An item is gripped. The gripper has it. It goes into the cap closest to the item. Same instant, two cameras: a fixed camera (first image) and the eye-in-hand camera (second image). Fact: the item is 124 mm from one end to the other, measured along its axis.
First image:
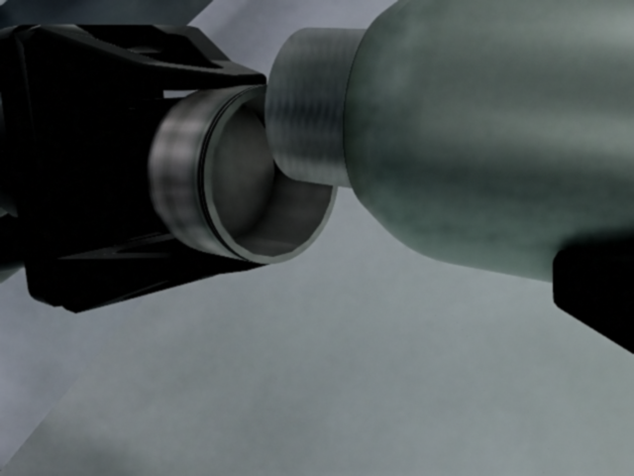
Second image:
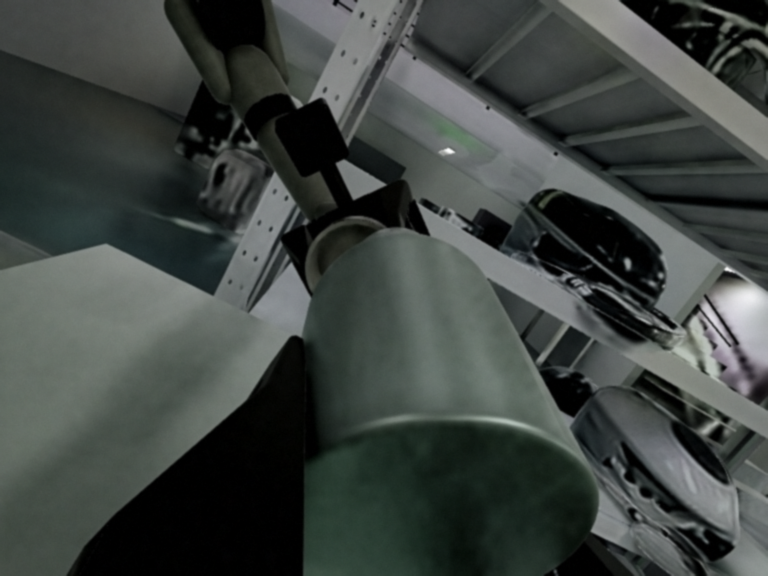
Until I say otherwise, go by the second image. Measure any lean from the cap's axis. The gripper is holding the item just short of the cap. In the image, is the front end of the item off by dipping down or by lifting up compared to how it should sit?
up

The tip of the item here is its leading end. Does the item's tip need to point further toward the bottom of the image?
Yes

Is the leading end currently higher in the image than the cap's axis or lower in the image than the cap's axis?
higher

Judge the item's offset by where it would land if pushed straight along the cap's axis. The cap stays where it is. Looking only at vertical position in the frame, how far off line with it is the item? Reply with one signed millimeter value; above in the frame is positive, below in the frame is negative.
+3 mm

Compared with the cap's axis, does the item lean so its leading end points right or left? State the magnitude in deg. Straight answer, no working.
left, 1°
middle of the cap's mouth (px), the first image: (276, 175)
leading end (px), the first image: (308, 105)
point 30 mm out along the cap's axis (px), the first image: (353, 181)
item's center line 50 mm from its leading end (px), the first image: (480, 120)
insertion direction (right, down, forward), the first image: [-0.70, -0.11, 0.71]
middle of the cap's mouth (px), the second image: (355, 270)
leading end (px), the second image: (395, 267)
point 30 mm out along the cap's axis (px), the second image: (352, 284)
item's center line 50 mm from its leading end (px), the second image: (402, 328)
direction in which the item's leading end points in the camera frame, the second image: [-0.03, -0.50, 0.86]
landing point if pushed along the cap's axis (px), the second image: (394, 264)
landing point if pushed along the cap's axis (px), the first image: (286, 105)

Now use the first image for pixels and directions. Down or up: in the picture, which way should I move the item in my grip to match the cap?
down

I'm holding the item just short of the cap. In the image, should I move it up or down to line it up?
down

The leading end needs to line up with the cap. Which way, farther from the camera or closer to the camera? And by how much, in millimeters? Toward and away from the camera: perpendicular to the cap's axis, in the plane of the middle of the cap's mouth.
closer, 3 mm

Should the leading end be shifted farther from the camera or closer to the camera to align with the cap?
closer
